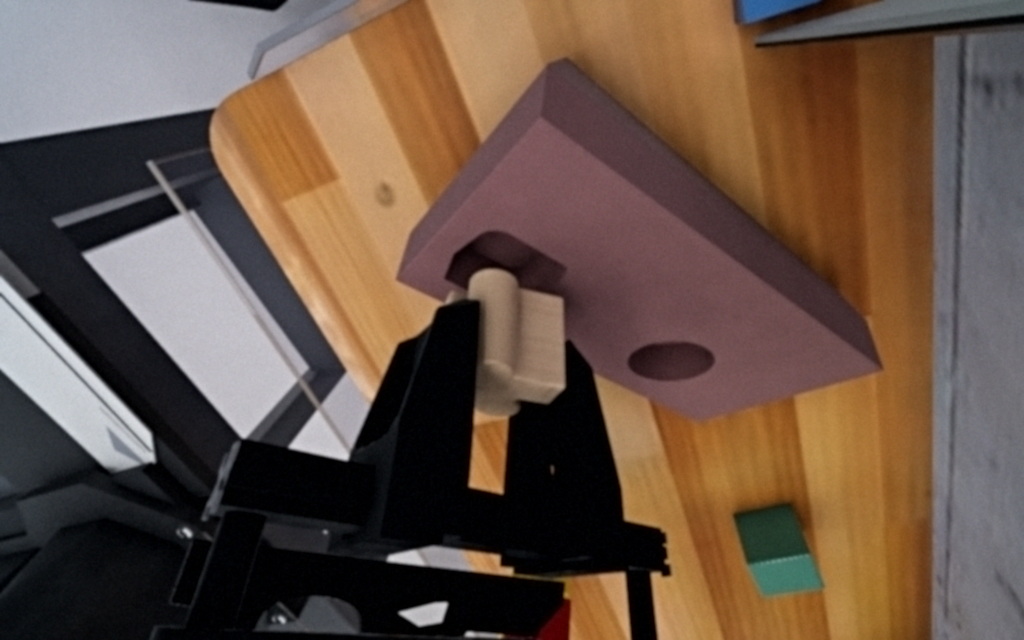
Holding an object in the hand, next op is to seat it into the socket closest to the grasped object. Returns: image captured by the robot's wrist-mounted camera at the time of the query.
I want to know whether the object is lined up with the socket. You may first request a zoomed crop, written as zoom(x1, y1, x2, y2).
zoom(330, 120, 610, 400)
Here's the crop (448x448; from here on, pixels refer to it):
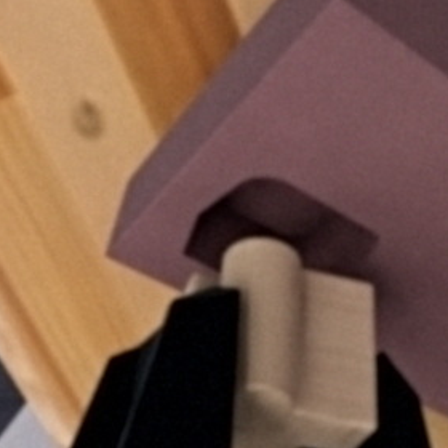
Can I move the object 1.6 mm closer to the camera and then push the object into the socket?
Not yet. Tilt the object's back end 4° left, pivoting on its leading end. Then make that move, and push it straight in.
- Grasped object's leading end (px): (271,296)
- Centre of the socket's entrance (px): (277,245)
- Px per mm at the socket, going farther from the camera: 3.6
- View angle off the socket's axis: 52°
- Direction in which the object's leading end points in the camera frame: [0.04, -0.84, 0.54]
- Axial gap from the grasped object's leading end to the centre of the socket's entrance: 9.7 mm
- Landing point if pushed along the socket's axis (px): (278,251)
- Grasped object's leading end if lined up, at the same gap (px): (270,290)
